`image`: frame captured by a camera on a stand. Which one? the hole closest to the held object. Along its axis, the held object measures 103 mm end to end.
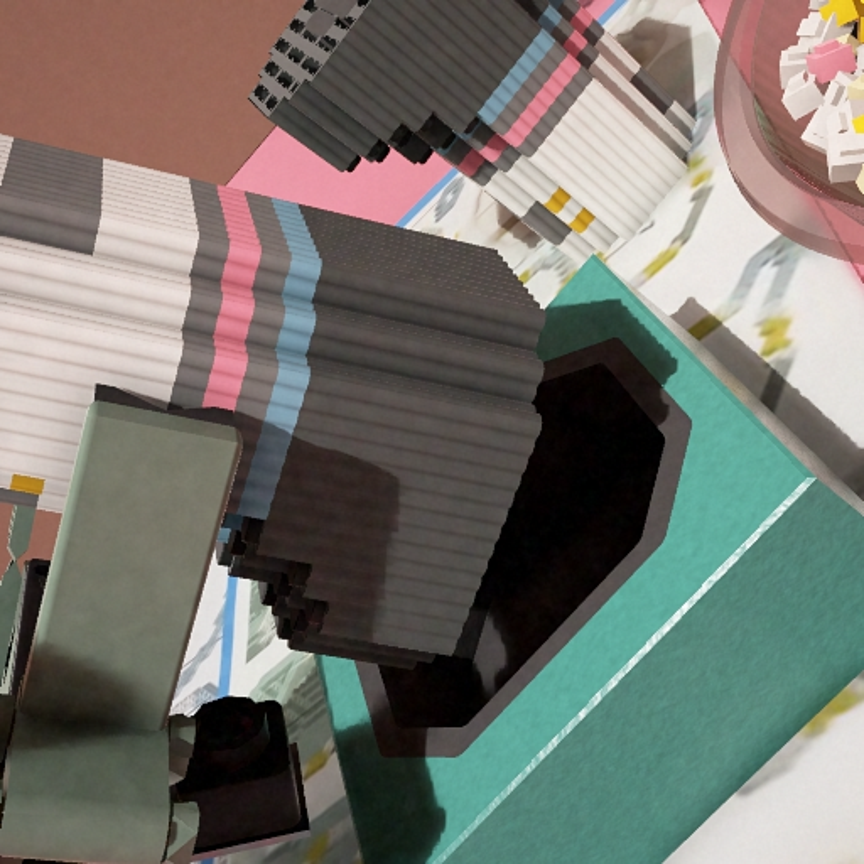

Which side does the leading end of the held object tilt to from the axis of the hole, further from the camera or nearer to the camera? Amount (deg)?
7 degrees nearer
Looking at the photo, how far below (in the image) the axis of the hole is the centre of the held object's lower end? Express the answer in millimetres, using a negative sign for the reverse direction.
-8.3
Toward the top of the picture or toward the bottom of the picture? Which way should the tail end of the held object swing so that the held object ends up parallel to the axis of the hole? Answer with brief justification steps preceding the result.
Leading end at (453, 459)
50 mm back along its center line: (202, 411)
If it were straight, that would be at (249, 321)
The difference has a component of 101.3 px toward the bottom of the picture
At about 5.54 px/mm, that's 101.3 / 5.54 = 18.3 mm
Its tail end leans asin(18.3 / 50) = 21° that way, so its leading end points toward the top of the picture
Final answer: up
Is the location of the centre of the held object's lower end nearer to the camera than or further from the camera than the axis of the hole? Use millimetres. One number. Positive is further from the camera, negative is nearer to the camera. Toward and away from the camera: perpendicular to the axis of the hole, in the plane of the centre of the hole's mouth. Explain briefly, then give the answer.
Leading end at (453, 459), hole at (502, 541)
Gap along the axis ≈ 21.8 mm
Pushed straight in, it lands at (531, 511)
Its miss has a component of 8.4 px nearer to the camera
Scale that way ≈ 2.65 px/mm
Offset = 8.4 / 2.65 = 3.2 mm
Final answer: -3.2
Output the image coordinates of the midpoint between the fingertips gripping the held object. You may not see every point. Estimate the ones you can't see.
(172, 276)
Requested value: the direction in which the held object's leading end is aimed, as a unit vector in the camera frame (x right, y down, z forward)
[0.93, 0.18, 0.33]
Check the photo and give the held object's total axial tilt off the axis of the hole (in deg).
23
